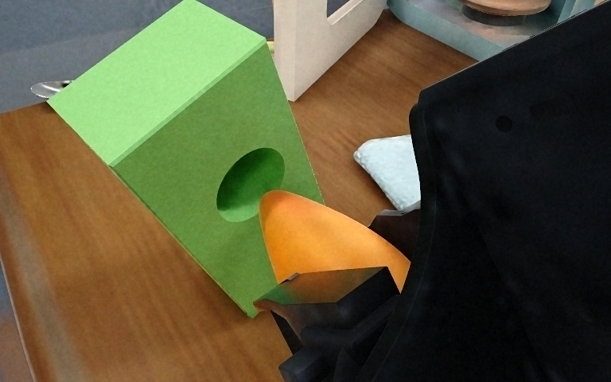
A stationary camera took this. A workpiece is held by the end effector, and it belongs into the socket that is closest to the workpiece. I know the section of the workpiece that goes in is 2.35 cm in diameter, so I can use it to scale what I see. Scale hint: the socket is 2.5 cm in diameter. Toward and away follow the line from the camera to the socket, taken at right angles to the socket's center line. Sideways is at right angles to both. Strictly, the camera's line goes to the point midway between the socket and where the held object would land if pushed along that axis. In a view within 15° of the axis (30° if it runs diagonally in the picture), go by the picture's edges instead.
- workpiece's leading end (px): [266, 196]
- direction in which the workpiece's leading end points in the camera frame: [-0.59, -0.62, 0.51]
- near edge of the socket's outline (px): [230, 168]

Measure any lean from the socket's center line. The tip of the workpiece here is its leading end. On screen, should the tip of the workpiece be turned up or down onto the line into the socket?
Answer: down

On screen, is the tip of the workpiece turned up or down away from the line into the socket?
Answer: up
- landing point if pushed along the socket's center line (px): [257, 189]
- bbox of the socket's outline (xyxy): [216, 147, 284, 221]
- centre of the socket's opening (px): [252, 185]

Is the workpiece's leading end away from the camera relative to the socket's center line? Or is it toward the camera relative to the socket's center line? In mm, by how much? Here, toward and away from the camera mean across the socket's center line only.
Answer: away, 3.1 mm
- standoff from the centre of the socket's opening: 4.0 mm
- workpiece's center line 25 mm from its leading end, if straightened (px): [326, 244]
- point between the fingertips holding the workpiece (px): [346, 290]
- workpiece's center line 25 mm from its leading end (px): [318, 254]
